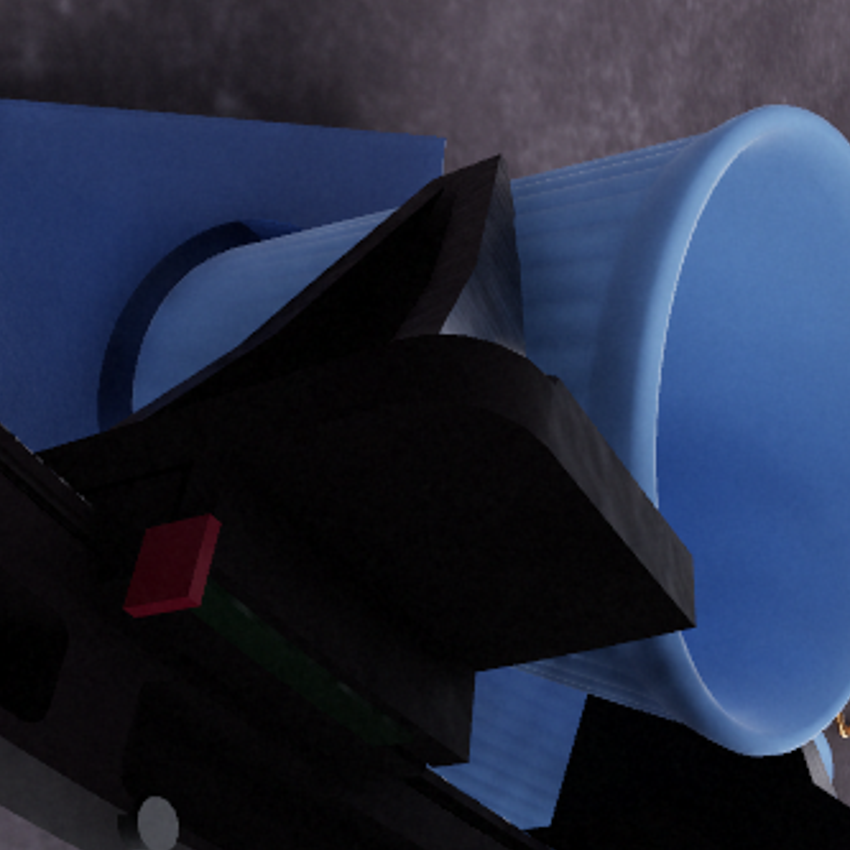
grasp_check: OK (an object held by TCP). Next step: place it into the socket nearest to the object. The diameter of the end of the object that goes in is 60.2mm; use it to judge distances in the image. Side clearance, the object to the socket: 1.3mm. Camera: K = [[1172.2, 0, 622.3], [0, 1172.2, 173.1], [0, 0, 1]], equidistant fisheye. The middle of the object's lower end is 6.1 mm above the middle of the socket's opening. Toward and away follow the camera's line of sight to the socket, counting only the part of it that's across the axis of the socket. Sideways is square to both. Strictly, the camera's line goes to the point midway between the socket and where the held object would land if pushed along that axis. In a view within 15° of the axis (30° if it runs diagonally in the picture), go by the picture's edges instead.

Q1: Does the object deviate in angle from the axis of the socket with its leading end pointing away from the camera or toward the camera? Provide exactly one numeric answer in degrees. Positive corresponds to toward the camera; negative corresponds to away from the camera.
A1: 1
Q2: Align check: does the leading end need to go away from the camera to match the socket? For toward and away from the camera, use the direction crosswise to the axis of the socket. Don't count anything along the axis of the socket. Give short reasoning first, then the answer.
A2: Leading end at [257, 402], socket at [251, 392]
Gap along the axis ≈ 6.1 mm
Pushed straight in, it lands at [238, 395]
Its miss has a component of 11.2 px toward the camera
Scale that way ≈ 4.47 px/mm
Offset = 11.2 / 4.47 = 2.5 mm
So: yes
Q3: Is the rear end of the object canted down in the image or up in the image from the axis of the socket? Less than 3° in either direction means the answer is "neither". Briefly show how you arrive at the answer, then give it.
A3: Leading end at [257, 402]
50 mm back along its center line: [473, 418]
If it were straight, that would be at [453, 475]
The difference has a component of 60.7 px up in the image
At about 6.81 px/mm, that's 60.7 / 6.81 = 8.9 mm
Its rear end leans asin(8.9 / 50) = 10° that way, so its leading end points down in the image
So: up
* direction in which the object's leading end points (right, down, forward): [-0.84, 0.08, 0.54]
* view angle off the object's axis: 39°
